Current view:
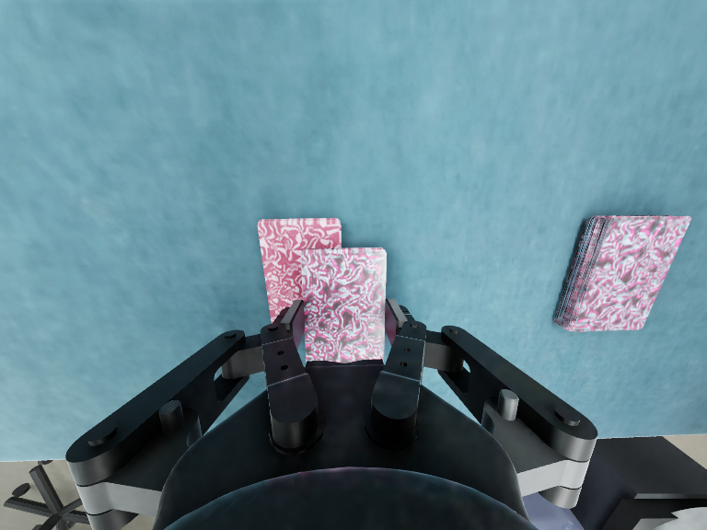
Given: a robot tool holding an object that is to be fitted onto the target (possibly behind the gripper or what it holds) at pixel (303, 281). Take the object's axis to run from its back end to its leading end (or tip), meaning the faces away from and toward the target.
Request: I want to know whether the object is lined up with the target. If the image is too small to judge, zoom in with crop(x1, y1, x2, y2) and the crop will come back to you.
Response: crop(180, 160, 460, 440)
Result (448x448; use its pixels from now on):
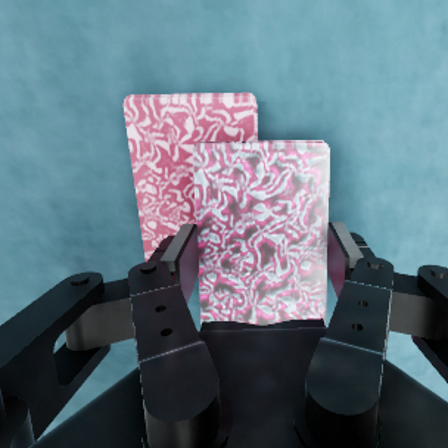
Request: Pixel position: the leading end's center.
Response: (262, 239)
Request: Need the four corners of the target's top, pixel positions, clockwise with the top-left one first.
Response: (120, 97), (257, 95), (262, 274), (146, 278)
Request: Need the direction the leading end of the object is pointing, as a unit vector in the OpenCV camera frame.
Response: [-0.04, -0.17, 0.99]
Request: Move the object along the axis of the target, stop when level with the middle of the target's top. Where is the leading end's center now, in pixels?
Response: (262, 226)
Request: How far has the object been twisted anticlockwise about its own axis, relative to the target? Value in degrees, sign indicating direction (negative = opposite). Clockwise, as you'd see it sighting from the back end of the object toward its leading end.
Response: 0
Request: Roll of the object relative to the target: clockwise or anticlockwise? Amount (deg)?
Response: 0°
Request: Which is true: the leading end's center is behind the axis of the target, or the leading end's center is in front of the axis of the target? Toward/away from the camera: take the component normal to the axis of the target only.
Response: behind
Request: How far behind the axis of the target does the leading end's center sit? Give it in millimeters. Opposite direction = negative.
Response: 9.1
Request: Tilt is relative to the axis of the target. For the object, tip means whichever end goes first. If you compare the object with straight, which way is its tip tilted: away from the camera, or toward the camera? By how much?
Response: Away from the camera, 7 degrees
